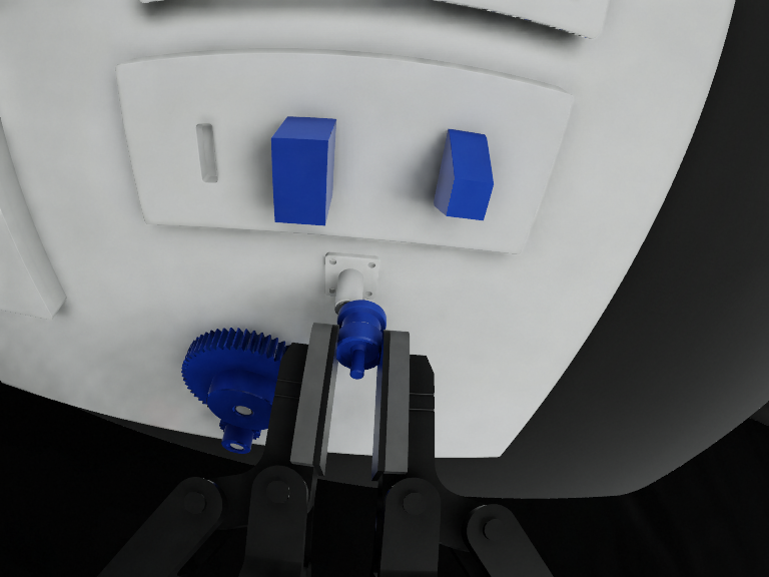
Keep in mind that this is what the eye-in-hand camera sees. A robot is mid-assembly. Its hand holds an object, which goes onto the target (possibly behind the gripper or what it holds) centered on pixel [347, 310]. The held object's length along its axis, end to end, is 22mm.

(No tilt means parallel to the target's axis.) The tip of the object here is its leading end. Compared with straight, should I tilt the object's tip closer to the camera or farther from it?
Closer to the camera.

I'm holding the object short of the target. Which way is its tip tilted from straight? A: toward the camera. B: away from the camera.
B

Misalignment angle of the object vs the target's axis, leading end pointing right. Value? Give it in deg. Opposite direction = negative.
1

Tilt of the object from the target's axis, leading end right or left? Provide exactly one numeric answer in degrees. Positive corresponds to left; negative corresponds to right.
-1
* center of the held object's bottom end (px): (362, 317)
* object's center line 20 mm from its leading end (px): (357, 368)
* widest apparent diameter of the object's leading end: 49 px
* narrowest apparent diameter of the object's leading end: 36 px
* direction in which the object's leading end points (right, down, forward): [0.02, -0.60, 0.80]
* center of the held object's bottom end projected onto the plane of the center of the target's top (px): (362, 311)
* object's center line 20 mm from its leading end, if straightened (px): (358, 372)
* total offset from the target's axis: 4 mm
